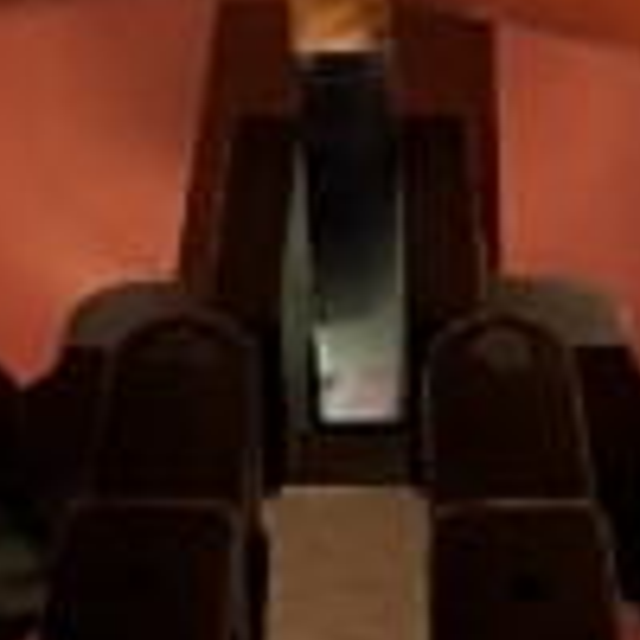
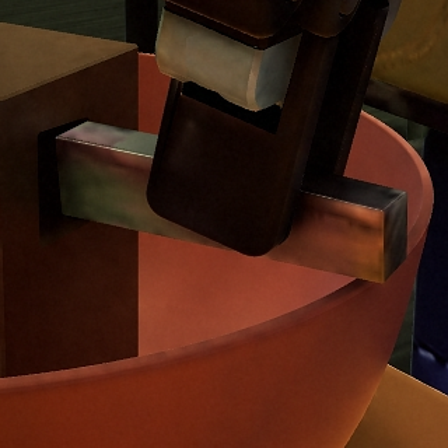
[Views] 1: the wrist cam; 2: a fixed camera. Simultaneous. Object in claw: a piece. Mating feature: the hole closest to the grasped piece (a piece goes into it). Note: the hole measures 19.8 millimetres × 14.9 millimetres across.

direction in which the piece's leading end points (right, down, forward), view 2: [-0.93, -0.19, 0.32]
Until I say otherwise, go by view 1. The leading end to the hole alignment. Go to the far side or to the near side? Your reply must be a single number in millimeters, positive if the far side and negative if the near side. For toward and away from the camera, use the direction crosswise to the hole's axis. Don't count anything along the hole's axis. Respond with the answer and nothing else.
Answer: 2.9
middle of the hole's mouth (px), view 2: (65, 179)
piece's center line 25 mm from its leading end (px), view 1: (350, 235)
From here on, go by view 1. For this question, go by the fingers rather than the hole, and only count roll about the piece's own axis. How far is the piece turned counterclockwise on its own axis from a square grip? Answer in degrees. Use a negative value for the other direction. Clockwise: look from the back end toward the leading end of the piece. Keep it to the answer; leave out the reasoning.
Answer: 5
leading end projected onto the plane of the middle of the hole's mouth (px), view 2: (63, 163)
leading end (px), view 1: (357, 376)
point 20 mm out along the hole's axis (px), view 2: (172, 200)
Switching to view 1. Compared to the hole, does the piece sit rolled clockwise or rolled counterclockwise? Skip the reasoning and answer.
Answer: counterclockwise
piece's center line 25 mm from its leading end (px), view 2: (208, 194)
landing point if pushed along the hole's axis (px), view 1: (358, 385)
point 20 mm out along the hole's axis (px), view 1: (346, 259)
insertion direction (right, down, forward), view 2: [-0.93, -0.17, 0.31]
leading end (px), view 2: (73, 165)
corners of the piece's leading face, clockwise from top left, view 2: (53, 136), (86, 116), (91, 192), (59, 215)
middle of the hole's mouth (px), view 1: (355, 366)
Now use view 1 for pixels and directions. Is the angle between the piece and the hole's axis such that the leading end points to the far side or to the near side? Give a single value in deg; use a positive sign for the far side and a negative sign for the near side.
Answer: -1
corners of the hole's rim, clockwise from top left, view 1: (297, 302), (419, 303), (416, 433), (286, 432)
